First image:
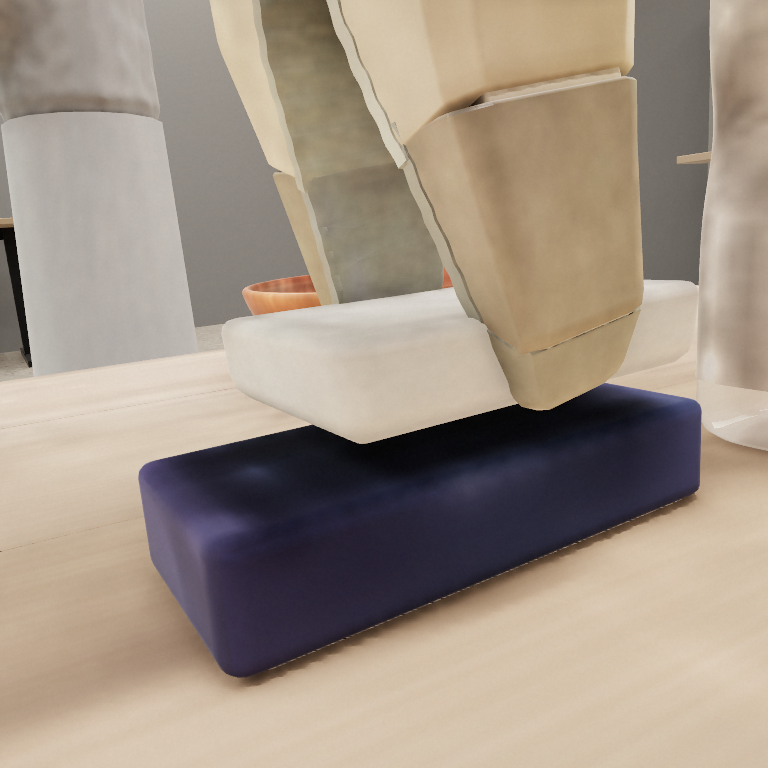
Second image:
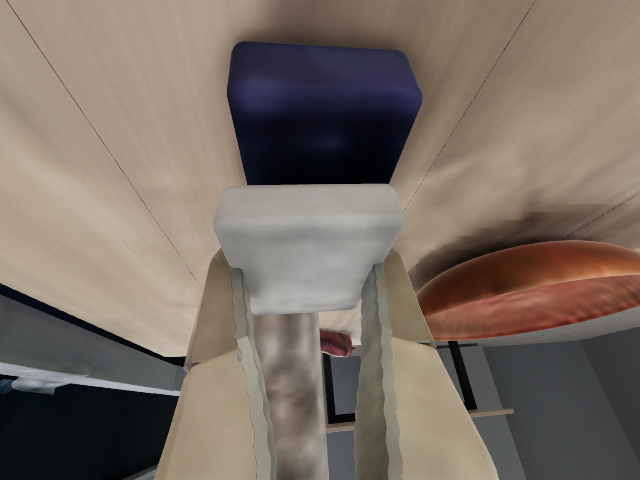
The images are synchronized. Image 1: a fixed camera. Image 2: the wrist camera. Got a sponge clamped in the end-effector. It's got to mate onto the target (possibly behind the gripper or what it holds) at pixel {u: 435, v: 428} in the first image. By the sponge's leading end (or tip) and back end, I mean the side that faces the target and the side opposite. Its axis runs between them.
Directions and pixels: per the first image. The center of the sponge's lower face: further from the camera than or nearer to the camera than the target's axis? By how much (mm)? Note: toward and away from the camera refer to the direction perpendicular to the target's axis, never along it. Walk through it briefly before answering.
The first image: leading end at [463, 383], target at [435, 428]
The second image: leading end at [307, 244], target at [317, 218]
Let g be the gap along the axis, d the offset away from the first image's camera, and s the offset to the right in the first image
s ≈ 7.4 mm
In the first image it looks 10.5 mm out along the axis: 0.96 g + 0.28 d - 0.01 s = 10.5
In the second image it looks -5.9 mm across the axis (right is positive): 0.73 d - 0.68 s = -5.9
Solving: g = 11.4 mm, d = -1.2 mm
Answer: nearer, 1.2 mm
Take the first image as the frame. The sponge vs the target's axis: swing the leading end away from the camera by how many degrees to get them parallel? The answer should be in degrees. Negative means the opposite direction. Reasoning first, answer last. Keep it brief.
If it were straight, the sponge would be seen about 78° from end-on
It's seen about 77° from end-on
Its back end leans 78 - 77 = 1° nearer to the camera, so its leading end points further from the camera
Answer: -1
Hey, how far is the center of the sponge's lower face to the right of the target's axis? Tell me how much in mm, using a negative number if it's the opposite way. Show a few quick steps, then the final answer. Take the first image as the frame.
Leading end at [463, 383], target at [435, 428]
Gap along the axis ≈ 11.3 mm
Pushed straight on, it lands at [465, 428]
Its miss has a component of 30.3 px to the right
Scale that way ≈ 4.1 px/mm
Offset = 30.3 / 4.1 = 7.4 mm
Answer: 7.4
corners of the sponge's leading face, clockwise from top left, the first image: [244, 400], [521, 343], [683, 365], [360, 451]
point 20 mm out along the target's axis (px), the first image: [430, 348]
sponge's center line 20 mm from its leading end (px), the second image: [310, 282]
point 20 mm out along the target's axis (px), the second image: [320, 254]
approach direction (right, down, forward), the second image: [-0.08, -0.87, 0.49]
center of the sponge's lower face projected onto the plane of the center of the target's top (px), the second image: [306, 224]
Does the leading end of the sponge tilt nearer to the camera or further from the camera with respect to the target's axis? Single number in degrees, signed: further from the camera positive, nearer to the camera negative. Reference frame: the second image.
1
